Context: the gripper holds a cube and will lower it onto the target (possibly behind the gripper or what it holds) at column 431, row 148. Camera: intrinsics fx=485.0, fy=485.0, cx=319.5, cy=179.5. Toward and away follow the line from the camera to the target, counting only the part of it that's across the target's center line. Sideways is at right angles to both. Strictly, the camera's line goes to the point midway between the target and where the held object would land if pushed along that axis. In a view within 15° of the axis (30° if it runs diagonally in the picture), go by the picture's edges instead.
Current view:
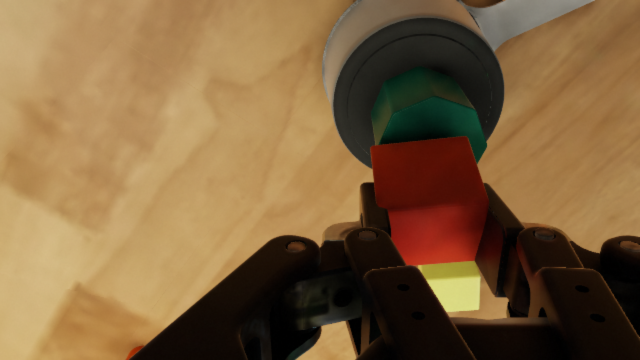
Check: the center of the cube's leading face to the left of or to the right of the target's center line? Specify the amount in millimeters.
left, 6.8 mm
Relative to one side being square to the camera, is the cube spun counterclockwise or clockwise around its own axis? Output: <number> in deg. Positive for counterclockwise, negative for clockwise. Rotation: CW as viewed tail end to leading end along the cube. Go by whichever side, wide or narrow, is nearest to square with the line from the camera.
-8
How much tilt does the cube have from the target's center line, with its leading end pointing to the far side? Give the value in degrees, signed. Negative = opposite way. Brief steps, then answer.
Leading end at (418, 170)
30 mm back along its center line: (431, 231)
If it were straight, that would be at (432, 215)
The difference has a component of 15.7 px to the far side
At about 2.63 px/mm, that's 15.7 / 2.63 = 6.0 mm
Its tail end leans asin(6.0 / 30) = 12° that way, so its leading end points to the near side
So: -12
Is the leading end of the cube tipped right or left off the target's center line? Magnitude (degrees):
right, 4°
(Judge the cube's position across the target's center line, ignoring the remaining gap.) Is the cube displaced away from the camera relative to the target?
Yes
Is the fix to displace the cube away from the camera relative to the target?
No
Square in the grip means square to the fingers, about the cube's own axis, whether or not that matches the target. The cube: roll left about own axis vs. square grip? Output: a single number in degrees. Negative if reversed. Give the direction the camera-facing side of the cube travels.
7
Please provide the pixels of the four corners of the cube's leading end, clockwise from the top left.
(369, 144), (467, 133), (463, 194), (375, 202)
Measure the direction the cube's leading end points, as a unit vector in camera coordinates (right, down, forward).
[0.02, -0.66, 0.75]
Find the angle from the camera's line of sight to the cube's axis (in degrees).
41°
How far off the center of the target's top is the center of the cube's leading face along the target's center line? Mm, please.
4.0 mm
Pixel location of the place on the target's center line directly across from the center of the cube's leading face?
(433, 153)
